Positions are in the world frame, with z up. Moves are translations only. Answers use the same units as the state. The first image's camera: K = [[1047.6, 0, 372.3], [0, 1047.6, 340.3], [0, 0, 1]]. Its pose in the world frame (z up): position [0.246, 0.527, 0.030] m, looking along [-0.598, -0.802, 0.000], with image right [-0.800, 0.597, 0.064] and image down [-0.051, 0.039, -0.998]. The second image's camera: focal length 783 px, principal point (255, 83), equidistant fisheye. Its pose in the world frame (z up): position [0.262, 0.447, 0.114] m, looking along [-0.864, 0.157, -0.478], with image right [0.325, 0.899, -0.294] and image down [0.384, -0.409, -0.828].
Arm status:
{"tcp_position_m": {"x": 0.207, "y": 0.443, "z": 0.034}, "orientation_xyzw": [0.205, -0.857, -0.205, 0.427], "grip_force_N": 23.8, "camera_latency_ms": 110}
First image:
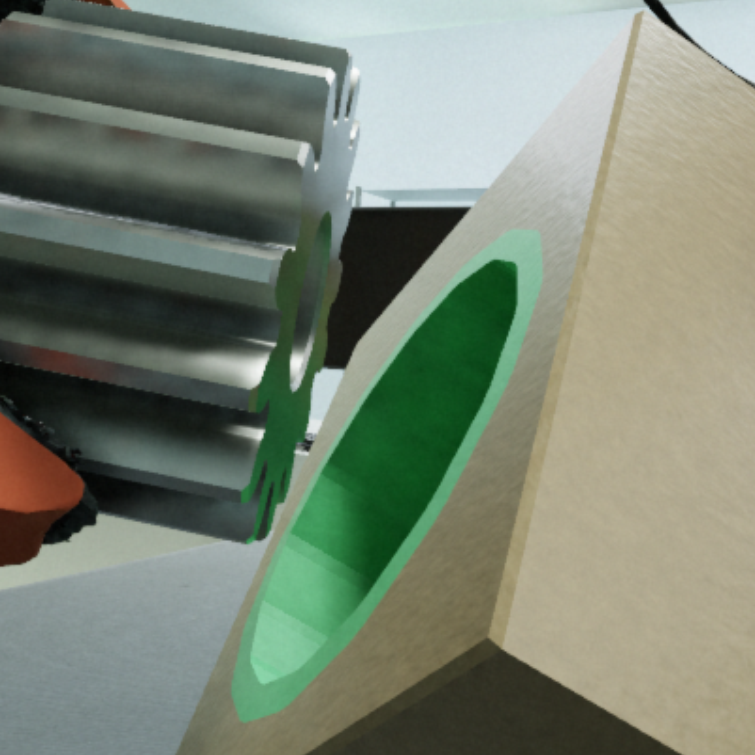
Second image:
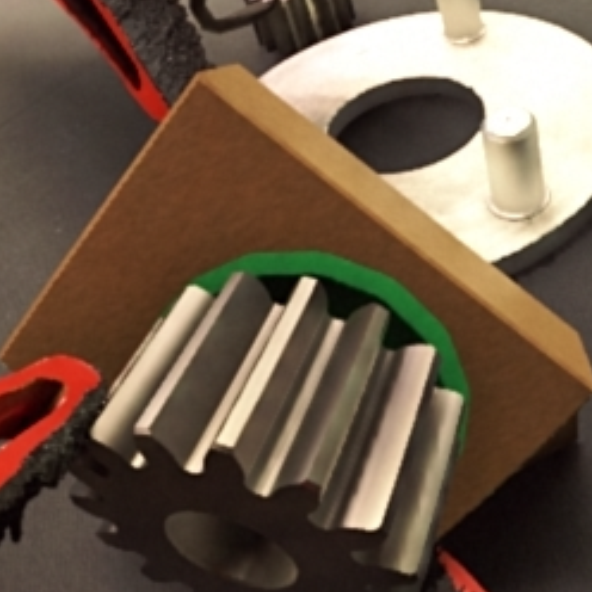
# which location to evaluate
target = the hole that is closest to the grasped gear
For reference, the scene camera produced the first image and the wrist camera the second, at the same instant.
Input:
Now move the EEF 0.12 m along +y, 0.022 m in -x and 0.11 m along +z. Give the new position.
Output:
{"x": 0.185, "y": 0.563, "z": 0.144}
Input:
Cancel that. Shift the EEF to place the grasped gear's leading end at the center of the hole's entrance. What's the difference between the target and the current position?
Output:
{"x": -0.009, "y": -0.001, "z": -0.014}
